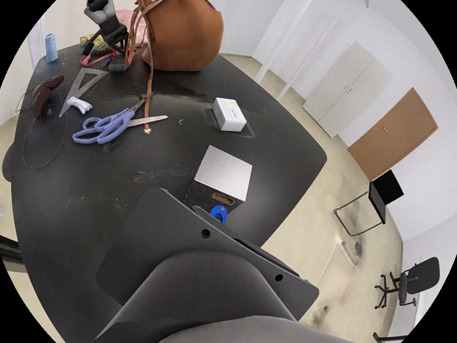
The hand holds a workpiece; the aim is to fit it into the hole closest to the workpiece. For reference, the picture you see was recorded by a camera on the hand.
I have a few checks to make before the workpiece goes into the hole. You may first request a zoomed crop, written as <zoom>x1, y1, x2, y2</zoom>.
<zoom>160, 170, 260, 270</zoom>
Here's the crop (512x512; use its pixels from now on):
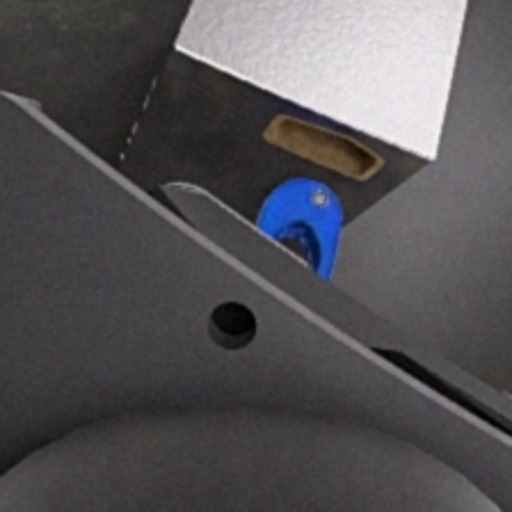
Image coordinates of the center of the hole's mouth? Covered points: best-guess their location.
[325, 147]
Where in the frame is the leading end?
[312, 186]
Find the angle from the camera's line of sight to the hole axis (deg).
62.1
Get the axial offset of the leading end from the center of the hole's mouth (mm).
11
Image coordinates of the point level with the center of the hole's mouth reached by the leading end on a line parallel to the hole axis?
[324, 146]
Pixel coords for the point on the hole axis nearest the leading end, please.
[313, 187]
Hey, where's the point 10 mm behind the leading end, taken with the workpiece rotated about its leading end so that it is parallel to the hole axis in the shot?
[300, 226]
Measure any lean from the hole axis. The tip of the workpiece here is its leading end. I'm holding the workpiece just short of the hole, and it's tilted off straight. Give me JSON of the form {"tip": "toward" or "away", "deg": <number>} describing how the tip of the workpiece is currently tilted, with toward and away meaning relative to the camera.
{"tip": "away", "deg": 3.7}
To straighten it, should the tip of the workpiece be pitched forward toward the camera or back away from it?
The tip should be pitched forward toward the camera.
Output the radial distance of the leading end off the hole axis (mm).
0
